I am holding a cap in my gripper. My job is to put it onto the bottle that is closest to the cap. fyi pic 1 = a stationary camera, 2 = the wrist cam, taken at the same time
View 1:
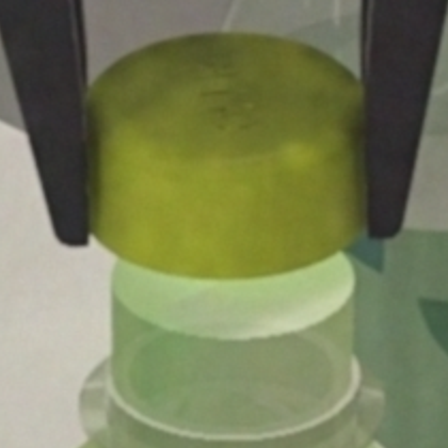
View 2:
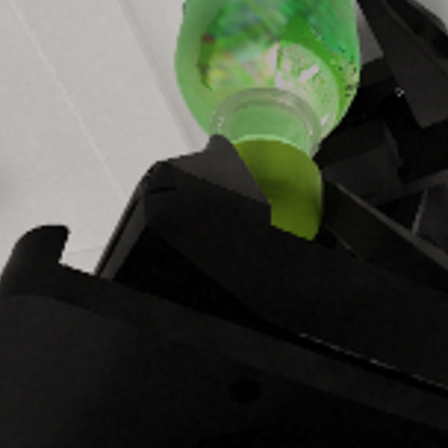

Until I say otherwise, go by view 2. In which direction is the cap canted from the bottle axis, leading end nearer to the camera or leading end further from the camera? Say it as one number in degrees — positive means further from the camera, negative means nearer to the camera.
0
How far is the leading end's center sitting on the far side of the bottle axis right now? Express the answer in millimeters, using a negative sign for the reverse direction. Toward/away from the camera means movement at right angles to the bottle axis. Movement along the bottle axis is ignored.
-2.0
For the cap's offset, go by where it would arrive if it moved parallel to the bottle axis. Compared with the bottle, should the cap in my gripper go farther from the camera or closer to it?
It should go farther from the camera.
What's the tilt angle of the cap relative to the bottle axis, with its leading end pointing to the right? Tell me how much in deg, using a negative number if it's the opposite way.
1
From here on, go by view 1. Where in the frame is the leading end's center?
(227, 208)
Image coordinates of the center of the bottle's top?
(232, 276)
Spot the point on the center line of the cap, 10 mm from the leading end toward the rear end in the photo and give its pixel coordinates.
(225, 124)
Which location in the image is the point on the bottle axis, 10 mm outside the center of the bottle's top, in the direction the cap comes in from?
(232, 193)
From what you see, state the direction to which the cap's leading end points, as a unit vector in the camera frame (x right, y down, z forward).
[0.03, 0.87, 0.49]
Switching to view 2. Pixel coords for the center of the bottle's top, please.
(262, 170)
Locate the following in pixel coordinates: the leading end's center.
(263, 183)
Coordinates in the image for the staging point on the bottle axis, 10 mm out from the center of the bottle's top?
(261, 196)
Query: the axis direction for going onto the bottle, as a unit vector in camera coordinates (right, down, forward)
[0.02, -0.59, 0.81]
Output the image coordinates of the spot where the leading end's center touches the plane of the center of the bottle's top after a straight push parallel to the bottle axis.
(264, 165)
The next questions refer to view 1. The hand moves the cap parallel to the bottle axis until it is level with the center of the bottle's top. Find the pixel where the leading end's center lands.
(227, 267)
